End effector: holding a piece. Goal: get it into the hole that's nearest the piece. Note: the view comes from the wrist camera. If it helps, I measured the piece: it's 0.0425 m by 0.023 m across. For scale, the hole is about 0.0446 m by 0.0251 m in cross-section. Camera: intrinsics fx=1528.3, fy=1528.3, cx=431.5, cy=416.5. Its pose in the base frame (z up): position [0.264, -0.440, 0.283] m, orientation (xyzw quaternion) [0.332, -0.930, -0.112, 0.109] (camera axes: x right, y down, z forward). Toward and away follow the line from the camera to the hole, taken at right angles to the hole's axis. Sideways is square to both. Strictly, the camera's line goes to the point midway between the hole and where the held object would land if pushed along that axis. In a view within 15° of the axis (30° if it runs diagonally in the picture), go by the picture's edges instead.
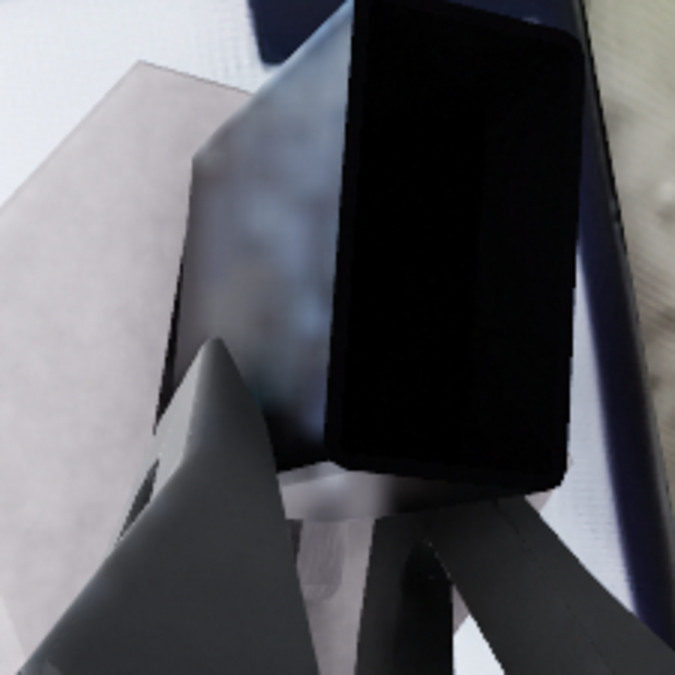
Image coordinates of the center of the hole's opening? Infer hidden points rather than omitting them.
[265, 399]

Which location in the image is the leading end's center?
[272, 335]

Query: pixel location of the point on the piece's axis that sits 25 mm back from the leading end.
[351, 295]

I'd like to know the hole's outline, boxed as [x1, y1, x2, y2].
[130, 192, 387, 603]

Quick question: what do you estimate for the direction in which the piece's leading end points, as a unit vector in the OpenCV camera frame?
[-0.42, 0.12, 0.90]

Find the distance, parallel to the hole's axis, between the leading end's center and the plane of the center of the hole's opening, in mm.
1.7 mm

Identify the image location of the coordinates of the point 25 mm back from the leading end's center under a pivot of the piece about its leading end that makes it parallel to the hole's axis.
[351, 296]

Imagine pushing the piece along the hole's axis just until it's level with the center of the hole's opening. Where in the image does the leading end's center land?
[267, 337]

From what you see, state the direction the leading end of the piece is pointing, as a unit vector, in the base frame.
[0.00, 0.48, -0.88]

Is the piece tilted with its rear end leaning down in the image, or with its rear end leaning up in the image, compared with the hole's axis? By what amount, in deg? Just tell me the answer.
0.2° up

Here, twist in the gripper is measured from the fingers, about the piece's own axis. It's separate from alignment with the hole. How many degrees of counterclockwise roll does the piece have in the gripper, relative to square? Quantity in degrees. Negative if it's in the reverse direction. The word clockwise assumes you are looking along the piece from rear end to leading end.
11.2

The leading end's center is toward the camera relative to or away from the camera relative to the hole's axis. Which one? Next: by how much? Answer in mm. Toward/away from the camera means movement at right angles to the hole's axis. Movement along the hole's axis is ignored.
3.4 mm away

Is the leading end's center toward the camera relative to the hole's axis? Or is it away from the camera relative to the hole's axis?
away

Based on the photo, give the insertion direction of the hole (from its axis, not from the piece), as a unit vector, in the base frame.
[0.00, 0.48, -0.88]

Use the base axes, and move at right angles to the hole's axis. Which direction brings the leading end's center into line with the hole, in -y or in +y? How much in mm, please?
5.4 mm +y

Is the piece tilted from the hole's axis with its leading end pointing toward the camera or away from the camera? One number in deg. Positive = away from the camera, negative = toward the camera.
0.0

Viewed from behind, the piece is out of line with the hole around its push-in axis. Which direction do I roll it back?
Clockwise

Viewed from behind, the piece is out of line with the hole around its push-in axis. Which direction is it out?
Counterclockwise
